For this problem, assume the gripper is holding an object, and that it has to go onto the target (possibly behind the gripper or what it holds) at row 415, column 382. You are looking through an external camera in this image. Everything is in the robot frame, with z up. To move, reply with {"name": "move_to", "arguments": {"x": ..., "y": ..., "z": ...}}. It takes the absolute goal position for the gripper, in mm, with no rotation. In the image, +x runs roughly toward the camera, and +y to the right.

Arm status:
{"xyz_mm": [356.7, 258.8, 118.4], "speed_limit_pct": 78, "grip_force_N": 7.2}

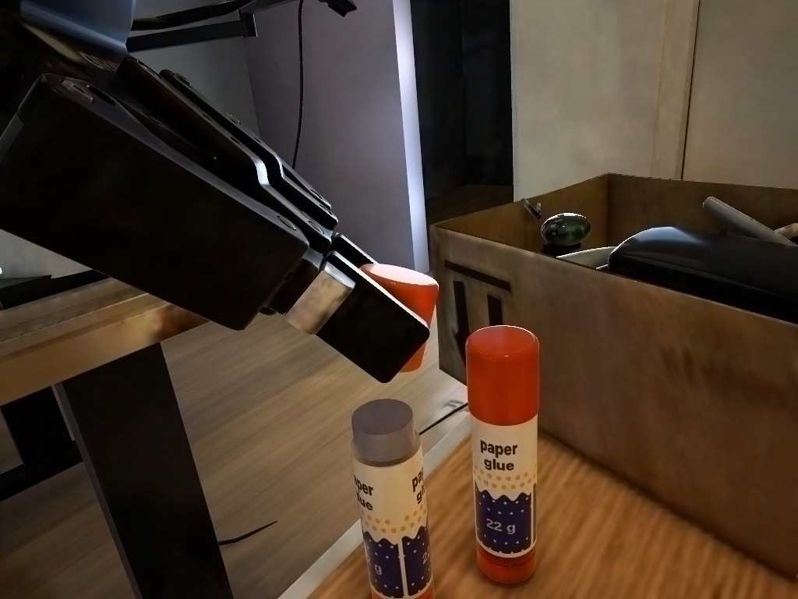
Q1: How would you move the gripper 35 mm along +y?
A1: {"name": "move_to", "arguments": {"x": 356.7, "y": 293.8, "z": 118.4}}

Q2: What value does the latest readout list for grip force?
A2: 7.2 N

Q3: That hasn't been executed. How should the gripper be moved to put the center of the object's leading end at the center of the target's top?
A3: {"name": "move_to", "arguments": {"x": 355.7, "y": 256.7, "z": 94.9}}
